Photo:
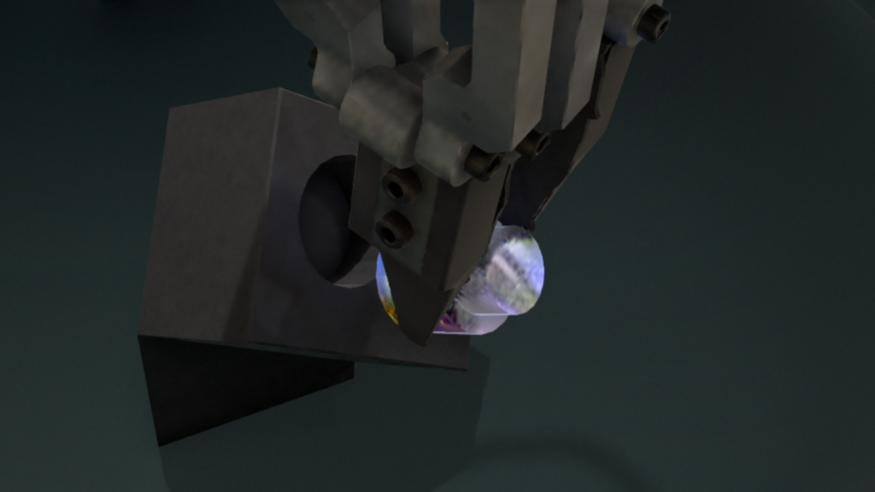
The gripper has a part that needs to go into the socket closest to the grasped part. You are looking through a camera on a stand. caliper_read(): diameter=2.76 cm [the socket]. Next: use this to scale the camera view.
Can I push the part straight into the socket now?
No. Swing the part's back end 3 degrees down in the image, pivoting on its leading end. Move the part 11 mm up in the image. Then slide it straight in.
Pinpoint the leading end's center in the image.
(414,276)
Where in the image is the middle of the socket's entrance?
(350,221)
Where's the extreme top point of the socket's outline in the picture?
(348,154)
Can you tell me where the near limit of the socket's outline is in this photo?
(298,221)
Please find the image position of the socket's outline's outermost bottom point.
(351,288)
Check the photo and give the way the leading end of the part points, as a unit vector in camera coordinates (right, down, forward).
[-0.71, 0.06, 0.70]
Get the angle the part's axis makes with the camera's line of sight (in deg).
44 degrees
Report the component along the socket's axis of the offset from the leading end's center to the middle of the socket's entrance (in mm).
19 mm
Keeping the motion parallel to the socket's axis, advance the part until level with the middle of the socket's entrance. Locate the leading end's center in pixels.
(348,275)
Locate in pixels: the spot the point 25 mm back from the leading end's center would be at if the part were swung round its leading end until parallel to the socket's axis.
(513,276)
